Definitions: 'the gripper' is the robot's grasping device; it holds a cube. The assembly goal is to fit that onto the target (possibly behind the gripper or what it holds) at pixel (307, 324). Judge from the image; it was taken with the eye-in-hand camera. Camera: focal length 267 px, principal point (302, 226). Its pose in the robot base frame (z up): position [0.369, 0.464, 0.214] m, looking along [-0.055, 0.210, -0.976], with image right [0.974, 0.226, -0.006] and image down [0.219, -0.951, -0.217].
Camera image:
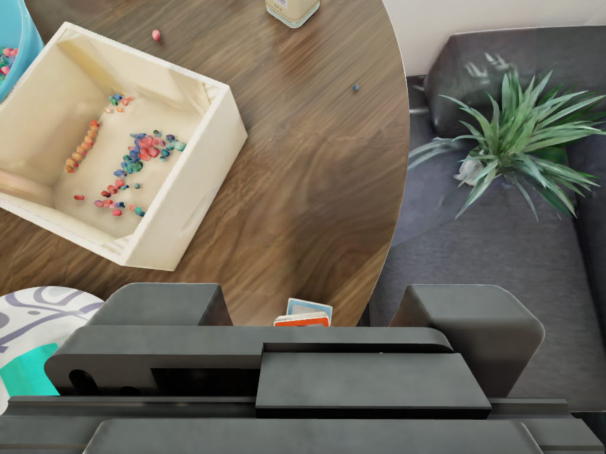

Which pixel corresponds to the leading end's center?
(303, 338)

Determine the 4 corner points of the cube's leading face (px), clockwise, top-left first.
(277, 316), (324, 310), (330, 362), (282, 367)

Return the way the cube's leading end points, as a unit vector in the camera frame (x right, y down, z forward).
[0.00, 0.19, 0.98]

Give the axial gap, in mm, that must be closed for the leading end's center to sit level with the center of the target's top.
Hard to tell when looking along the axis: probably 0 to 11 mm. A side view would help.

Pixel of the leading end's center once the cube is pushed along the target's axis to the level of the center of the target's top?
(303, 336)

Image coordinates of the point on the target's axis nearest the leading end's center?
(307, 326)

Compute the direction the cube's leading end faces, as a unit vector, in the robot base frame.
[-0.02, 0.02, -1.00]

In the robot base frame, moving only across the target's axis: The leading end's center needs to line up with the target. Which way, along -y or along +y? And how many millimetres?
+y, 7.6 mm

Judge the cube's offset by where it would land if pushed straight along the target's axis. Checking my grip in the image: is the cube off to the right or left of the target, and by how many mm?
Left, 2.5 mm

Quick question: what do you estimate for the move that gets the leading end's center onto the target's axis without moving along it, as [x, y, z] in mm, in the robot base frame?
[0.8, 7.6, 0.0]

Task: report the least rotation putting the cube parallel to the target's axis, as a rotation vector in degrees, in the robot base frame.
[-1, -1, 0]

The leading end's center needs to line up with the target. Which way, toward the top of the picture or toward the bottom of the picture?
up

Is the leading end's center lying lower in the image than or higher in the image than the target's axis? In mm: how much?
lower, 7.2 mm

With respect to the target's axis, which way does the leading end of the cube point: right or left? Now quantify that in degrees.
Can't tell exactly from this view: probably between 11° left and 24° right. I'd look again from closer, or from another side.

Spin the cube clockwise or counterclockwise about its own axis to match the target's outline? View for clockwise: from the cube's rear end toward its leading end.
clockwise

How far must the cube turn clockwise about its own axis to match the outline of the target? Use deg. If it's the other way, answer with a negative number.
16

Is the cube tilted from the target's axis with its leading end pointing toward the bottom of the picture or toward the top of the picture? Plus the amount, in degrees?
Hard to tell from this view: somewhere between 6° up and 30° down. I'd look again from closer, or from another side.
